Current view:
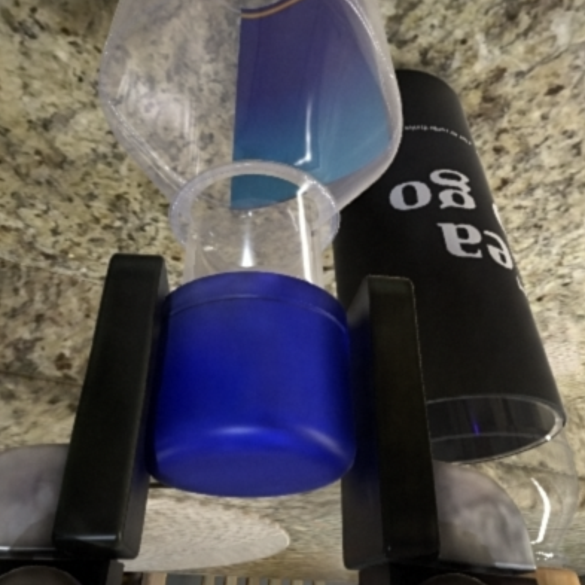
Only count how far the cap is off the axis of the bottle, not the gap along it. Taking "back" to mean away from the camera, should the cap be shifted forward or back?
back

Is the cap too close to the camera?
Yes.
